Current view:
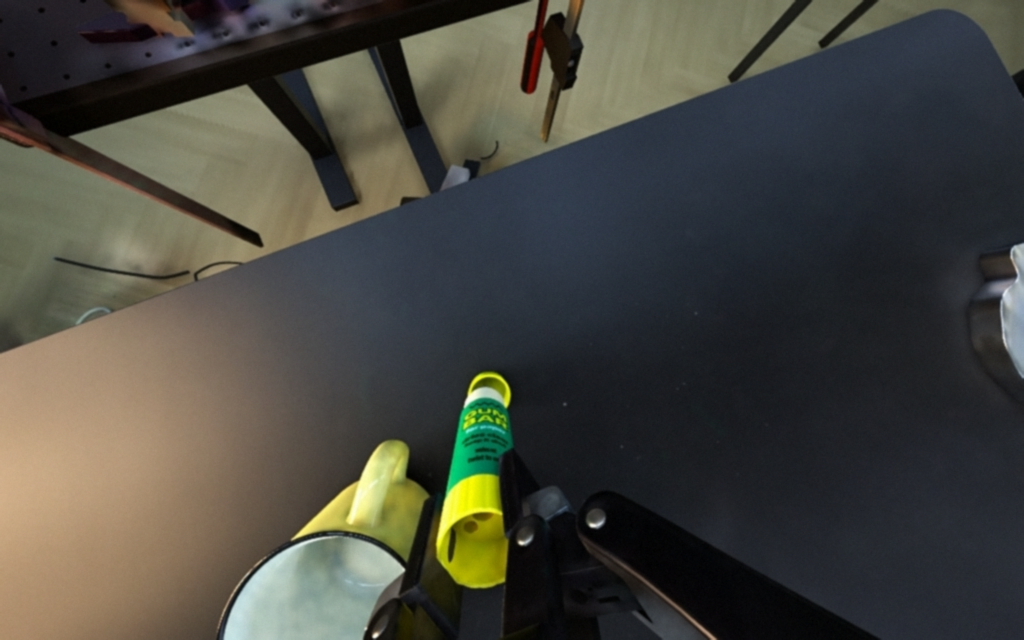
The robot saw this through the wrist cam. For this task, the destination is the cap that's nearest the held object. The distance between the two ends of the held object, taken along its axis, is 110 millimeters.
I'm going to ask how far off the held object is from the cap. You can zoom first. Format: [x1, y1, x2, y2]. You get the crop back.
[390, 340, 570, 520]
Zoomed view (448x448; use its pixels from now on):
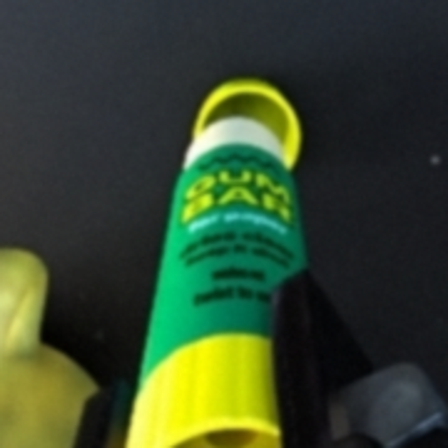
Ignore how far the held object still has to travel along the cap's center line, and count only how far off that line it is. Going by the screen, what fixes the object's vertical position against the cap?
Bring it higher
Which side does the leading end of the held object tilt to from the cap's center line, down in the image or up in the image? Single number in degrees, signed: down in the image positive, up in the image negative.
-14
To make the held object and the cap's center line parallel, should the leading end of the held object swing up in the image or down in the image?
Down
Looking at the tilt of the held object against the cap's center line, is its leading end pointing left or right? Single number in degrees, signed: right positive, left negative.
0
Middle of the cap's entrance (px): (247, 139)
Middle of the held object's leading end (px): (236, 159)
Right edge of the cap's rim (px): (295, 138)
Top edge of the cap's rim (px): (247, 90)
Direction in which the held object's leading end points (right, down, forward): [-0.08, -0.15, 0.99]
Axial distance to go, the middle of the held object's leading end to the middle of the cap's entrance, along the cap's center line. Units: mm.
Can't tell exactly from nearly end-on: probably 3 to 26 mm. A look from the side would settle it.
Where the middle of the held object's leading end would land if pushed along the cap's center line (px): (236, 152)
